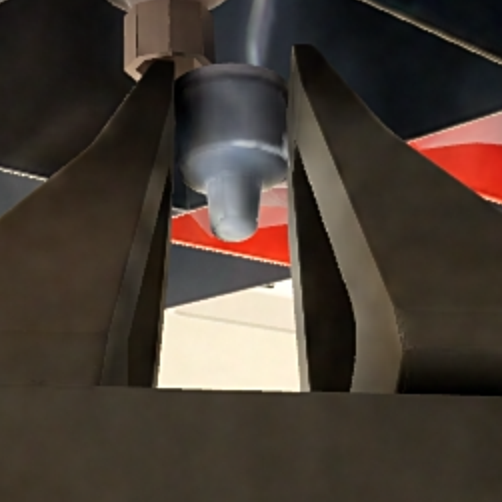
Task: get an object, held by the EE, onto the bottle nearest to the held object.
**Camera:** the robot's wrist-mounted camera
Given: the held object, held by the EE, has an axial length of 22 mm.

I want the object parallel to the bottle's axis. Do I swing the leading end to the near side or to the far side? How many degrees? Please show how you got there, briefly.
If it were straight, the object would be seen about 68° from end-on
It's seen about 60° from end-on
Its rear end leans 68 - 60 = 8° to the near side, so its leading end points to the far side
=> 8 degrees to the near side
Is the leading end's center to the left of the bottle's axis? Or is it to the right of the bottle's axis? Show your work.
Leading end at x=229, y=92, bottle at x=170, y=69
Gap along the axis ≈ 3.2 mm
Pushed straight on, it lands at x=228, y=70
Its miss has a component of 57.6 px right
Scale that way ≈ 7.03 px/mm
Offset = 57.6 / 7.03 = 8.2 mm
=> Right
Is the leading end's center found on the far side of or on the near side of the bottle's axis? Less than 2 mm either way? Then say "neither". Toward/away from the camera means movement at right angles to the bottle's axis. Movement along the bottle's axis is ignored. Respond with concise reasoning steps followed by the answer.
Leading end at x=229, y=92, bottle at x=170, y=69
Gap along the axis ≈ 3.2 mm
Pushed straight on, it lands at x=228, y=70
Its miss has a component of 3.9 px to the far side
Scale that way ≈ 2.74 px/mm
Offset = 3.9 / 2.74 = 1.4 mm
=> neither
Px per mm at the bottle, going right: 7.1
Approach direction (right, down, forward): [-0.03, -0.93, 0.37]
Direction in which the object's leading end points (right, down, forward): [-0.01, -0.86, 0.50]
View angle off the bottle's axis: 67 degrees
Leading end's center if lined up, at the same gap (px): x=171, y=90
